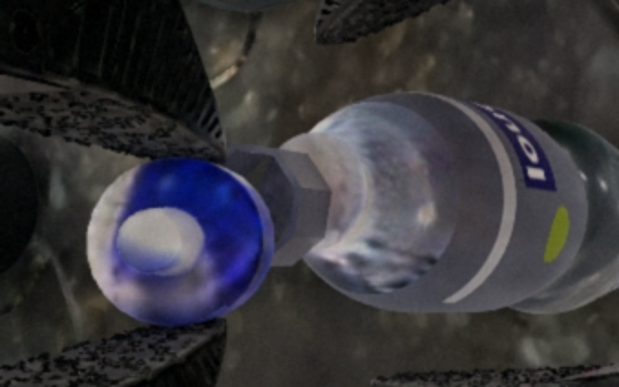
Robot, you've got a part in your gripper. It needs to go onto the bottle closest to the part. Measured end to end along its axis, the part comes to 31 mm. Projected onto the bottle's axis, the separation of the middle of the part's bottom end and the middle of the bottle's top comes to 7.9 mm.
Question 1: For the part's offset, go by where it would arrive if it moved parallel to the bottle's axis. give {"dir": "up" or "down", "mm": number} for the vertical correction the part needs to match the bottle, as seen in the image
{"dir": "up", "mm": 7.6}
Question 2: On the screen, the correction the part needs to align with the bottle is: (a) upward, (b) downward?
(a) upward
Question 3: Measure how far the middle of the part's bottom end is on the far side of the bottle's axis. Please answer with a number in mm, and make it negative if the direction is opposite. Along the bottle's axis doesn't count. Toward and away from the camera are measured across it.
5.6
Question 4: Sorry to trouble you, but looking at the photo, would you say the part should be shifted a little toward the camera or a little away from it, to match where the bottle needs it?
toward
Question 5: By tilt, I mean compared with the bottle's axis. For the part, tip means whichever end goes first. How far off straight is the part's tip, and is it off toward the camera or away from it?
23°, away from the camera
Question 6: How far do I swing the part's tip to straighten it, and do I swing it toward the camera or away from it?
23°, toward the camera
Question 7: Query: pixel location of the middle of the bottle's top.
[246, 203]
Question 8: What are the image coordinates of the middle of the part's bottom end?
[193, 241]
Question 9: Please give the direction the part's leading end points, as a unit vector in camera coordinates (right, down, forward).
[-0.12, 0.07, 0.99]
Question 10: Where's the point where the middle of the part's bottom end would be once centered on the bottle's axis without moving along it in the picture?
[221, 201]
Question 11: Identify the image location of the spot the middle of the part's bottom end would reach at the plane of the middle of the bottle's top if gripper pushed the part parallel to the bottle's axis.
[218, 241]
